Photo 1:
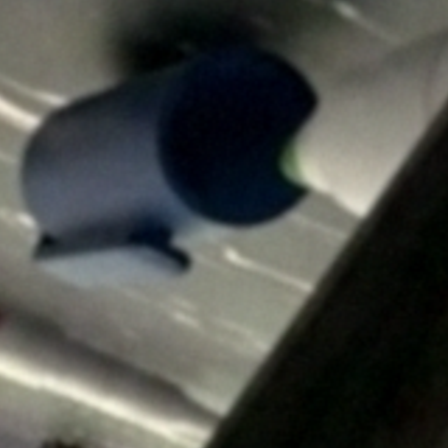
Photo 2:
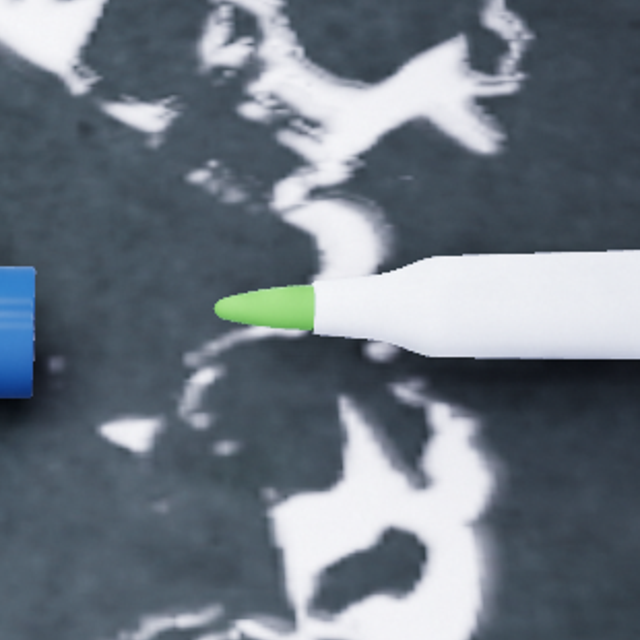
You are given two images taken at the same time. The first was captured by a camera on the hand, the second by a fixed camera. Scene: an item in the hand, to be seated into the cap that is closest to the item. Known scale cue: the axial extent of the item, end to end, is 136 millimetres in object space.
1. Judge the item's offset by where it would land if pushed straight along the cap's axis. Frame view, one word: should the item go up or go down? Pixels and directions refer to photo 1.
up
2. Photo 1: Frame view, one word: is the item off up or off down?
down
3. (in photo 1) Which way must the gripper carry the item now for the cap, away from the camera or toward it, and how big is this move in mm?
Away from the camera, 1.7 mm.
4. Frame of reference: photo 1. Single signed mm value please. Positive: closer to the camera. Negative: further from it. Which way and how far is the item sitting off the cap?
1.7
